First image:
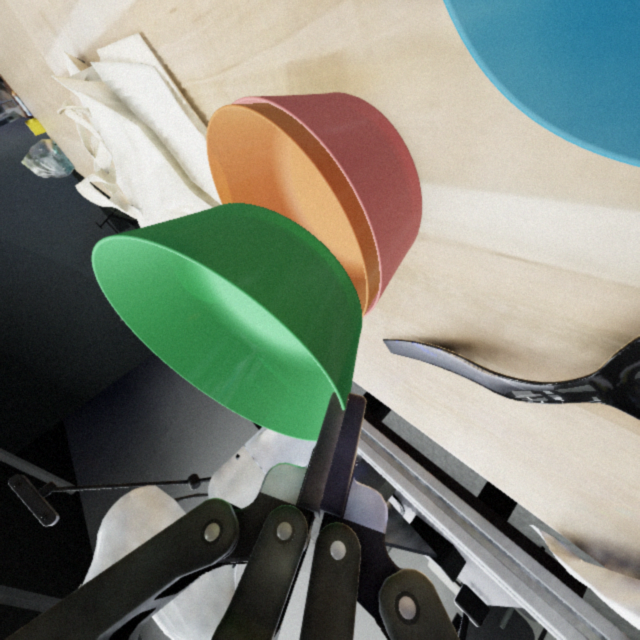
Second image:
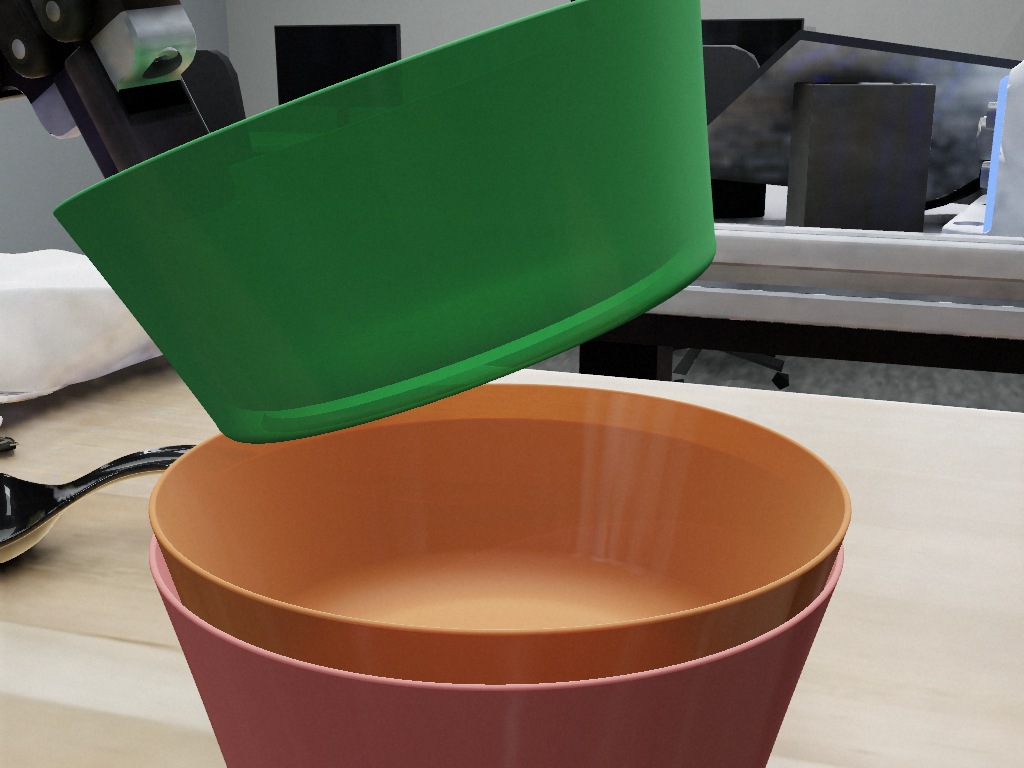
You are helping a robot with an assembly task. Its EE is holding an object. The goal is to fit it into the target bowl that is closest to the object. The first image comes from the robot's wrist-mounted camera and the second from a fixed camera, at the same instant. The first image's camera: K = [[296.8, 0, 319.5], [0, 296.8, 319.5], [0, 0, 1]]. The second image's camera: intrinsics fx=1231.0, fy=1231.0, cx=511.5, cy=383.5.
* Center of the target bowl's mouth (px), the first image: (281, 238)
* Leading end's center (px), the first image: (276, 292)
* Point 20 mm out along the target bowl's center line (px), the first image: (251, 258)
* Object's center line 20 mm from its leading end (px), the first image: (254, 318)
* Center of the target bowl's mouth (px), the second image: (500, 478)
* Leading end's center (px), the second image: (470, 342)
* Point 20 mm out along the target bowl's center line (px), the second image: (501, 369)
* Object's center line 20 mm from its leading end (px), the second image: (433, 242)
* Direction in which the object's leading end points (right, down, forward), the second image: [0.34, 0.92, 0.19]
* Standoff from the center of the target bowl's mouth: 0.020 m
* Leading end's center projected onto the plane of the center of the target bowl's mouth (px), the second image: (471, 442)
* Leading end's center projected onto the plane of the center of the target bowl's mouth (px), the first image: (304, 270)
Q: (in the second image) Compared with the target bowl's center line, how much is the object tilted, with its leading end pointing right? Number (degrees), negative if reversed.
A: +20
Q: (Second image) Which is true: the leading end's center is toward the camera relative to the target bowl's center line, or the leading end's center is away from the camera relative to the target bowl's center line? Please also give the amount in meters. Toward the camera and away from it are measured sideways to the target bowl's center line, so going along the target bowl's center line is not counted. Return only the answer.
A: 0.020 m away
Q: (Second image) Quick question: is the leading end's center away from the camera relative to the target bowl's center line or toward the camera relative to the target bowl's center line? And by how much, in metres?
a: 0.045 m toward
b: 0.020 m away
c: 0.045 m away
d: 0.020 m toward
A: b
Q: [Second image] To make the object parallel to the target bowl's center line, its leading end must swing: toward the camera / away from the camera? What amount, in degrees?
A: 4 deg away
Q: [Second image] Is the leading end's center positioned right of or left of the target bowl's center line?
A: Left
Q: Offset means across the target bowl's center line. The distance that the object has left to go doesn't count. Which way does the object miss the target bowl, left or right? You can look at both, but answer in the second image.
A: left
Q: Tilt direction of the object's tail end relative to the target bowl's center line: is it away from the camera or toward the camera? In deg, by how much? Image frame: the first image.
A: 18 deg toward
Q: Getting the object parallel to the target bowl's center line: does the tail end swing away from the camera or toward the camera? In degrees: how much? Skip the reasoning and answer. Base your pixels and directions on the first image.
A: 18 deg away
